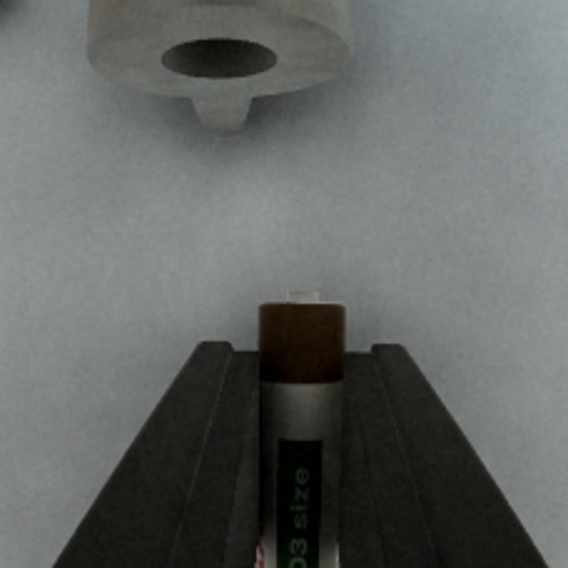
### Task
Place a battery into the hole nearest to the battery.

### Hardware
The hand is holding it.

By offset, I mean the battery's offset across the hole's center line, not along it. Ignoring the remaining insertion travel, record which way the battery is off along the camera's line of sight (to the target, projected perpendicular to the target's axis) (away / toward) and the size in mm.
Away, 2 mm
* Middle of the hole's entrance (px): x=219, y=60
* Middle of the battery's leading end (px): x=302, y=290
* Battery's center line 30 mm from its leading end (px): x=297, y=538
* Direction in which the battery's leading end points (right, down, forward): [0.01, -0.98, -0.19]
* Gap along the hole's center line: 27 mm
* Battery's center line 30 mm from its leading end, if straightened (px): x=299, y=539
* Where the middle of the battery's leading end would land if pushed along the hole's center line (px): x=300, y=66
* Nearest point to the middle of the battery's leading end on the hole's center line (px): x=218, y=291
